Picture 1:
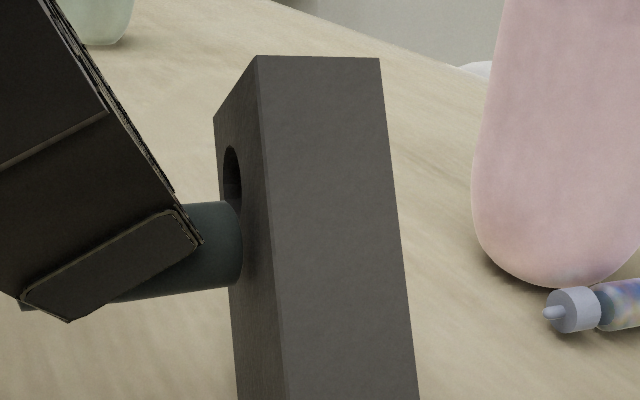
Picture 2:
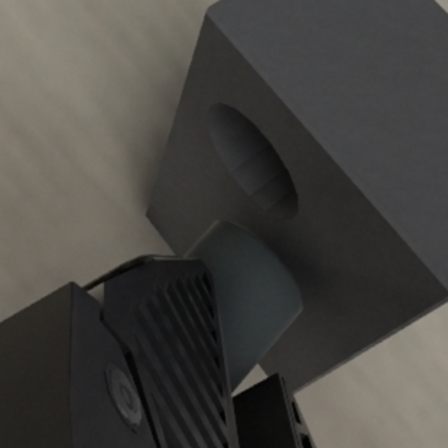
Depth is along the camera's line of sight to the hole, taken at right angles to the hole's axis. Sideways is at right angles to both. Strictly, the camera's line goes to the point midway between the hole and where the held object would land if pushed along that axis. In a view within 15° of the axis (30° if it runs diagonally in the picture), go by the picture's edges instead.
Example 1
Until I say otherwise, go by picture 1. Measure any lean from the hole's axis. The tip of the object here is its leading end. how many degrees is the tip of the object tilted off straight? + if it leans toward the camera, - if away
-6.5°
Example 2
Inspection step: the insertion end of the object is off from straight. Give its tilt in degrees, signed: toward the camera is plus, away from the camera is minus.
-6.5°
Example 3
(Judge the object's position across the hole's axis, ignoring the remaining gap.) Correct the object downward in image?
No
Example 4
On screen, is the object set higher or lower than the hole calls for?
lower
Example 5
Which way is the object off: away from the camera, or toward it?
toward
